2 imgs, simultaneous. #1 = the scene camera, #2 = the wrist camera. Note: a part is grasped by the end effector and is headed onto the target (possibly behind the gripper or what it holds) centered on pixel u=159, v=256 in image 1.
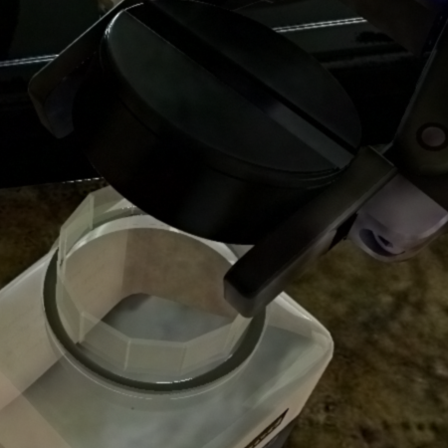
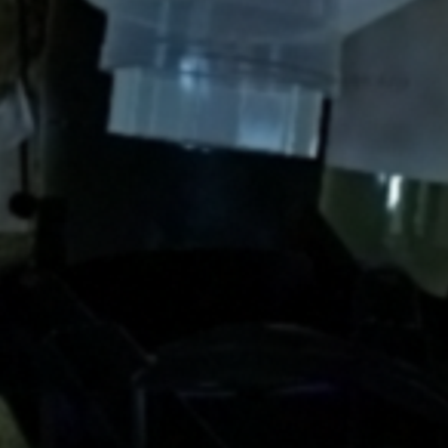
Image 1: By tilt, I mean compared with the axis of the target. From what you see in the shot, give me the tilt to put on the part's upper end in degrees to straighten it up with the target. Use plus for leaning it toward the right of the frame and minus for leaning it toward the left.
-18°
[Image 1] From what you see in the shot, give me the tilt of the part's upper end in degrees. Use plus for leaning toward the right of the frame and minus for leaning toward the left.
18°
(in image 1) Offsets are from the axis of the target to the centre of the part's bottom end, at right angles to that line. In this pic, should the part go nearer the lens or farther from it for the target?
Nearer
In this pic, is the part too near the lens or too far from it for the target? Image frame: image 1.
Too far
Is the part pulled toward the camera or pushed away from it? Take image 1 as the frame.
pushed
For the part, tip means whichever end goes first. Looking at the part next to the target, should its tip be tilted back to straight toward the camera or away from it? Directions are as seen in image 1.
Its tip should be tilted back away from the camera.
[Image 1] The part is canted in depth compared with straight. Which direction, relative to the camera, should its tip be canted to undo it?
Away from the camera
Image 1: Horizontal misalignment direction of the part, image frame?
right
